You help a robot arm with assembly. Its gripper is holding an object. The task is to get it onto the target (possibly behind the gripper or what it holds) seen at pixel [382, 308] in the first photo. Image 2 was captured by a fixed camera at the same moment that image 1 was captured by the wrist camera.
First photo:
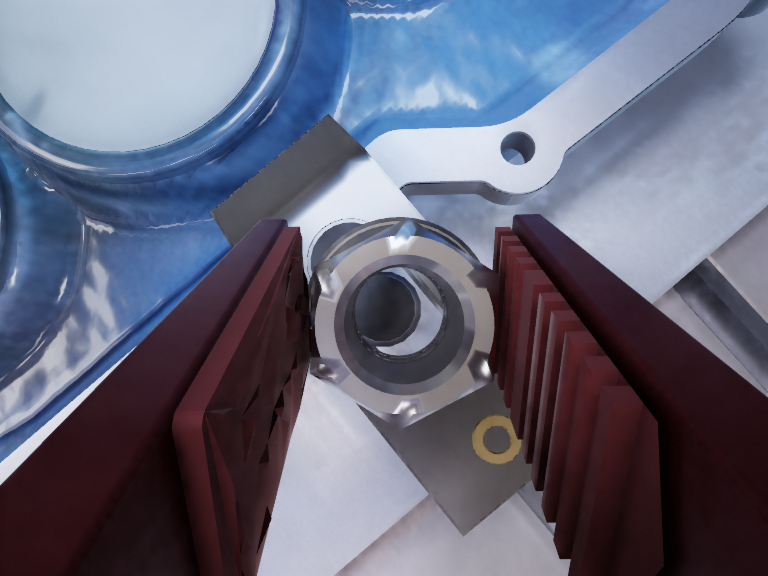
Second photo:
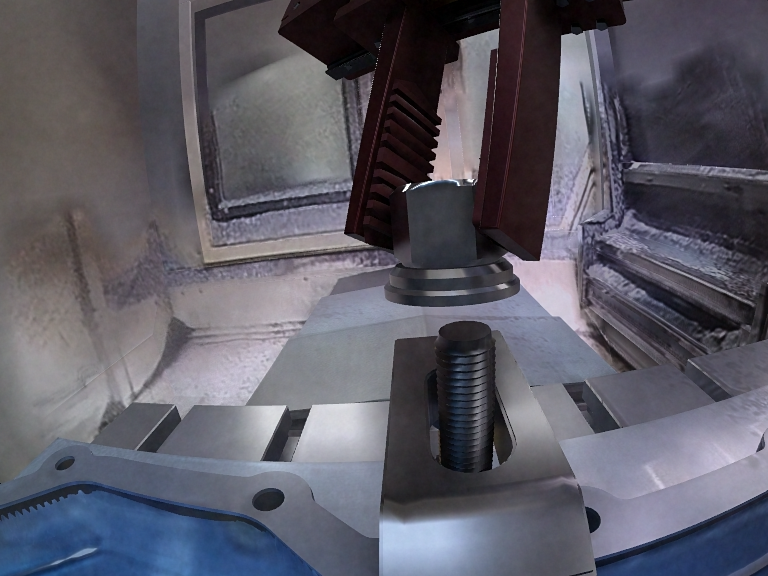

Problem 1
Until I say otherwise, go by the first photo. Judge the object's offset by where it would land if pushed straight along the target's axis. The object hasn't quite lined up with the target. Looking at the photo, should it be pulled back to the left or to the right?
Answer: It should be pulled back to the left.
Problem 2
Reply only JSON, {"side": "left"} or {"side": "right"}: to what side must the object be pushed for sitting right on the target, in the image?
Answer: {"side": "left"}
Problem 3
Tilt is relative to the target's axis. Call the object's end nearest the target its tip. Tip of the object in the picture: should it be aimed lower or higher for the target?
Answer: lower
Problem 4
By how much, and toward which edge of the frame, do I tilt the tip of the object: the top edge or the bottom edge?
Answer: 5° toward the bottom edge
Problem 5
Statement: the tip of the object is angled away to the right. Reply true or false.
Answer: false
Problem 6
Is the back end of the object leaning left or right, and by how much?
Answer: Right, 3°
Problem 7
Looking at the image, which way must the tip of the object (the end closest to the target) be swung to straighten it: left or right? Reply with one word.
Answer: right
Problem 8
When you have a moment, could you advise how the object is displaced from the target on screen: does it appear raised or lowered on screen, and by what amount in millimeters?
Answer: Lowered, 0.7 mm
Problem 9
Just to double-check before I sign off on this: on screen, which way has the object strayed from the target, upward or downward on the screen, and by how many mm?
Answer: Downward, 0.7 mm
